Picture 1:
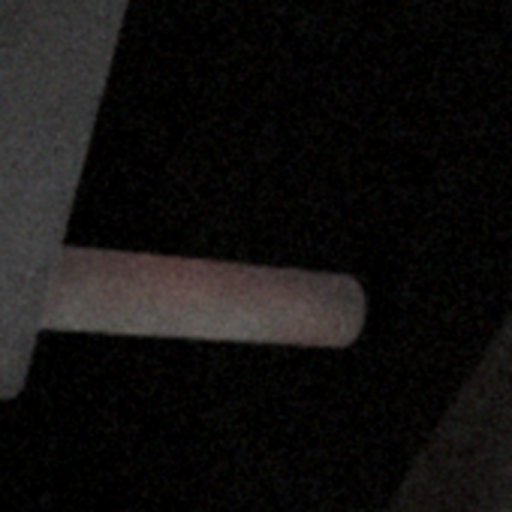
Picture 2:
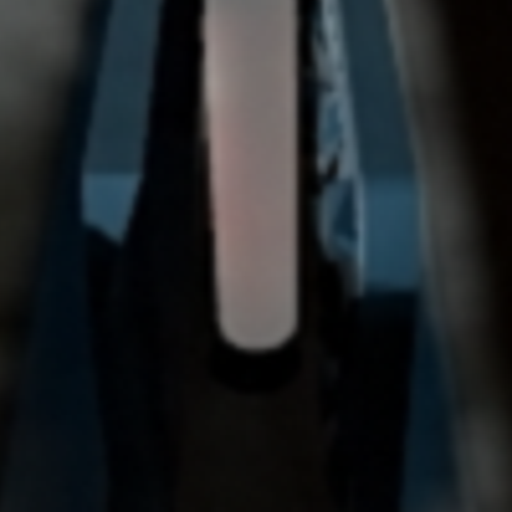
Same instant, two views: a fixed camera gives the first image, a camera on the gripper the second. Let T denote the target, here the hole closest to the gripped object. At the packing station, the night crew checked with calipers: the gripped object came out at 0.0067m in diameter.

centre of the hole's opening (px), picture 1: (376, 294)
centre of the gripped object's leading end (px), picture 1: (346, 311)
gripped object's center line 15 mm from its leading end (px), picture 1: (206, 299)
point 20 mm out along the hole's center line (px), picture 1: (181, 292)
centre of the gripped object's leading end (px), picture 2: (258, 324)
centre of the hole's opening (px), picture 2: (254, 359)
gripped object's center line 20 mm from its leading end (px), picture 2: (253, 155)
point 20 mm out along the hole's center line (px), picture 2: (250, 181)
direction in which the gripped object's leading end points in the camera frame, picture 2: [0.02, 0.82, 0.57]
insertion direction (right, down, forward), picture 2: [0.01, 0.87, 0.50]
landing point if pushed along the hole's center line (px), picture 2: (258, 342)
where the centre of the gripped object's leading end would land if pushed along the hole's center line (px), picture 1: (367, 311)
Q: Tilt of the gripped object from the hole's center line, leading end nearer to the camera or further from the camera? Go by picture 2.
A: further
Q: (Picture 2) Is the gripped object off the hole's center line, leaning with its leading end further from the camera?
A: yes
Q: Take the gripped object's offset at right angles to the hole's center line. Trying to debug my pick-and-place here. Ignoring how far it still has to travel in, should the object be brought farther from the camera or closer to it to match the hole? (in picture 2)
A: Closer
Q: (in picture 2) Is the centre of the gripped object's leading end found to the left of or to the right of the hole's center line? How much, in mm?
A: right, 0.4 mm
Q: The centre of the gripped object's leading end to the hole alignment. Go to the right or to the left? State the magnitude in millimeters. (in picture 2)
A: left, 0.4 mm
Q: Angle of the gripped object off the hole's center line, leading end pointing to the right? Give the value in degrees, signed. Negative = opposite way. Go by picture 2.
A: 0
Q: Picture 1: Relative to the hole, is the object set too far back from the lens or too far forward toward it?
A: Too far back from the lens, 1.5 mm.
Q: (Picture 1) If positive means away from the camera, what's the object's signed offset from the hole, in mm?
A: +1.5 mm
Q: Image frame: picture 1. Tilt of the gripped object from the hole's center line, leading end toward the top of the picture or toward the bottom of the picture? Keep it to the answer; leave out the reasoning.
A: down
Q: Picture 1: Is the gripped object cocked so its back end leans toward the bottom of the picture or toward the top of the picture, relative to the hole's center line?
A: up
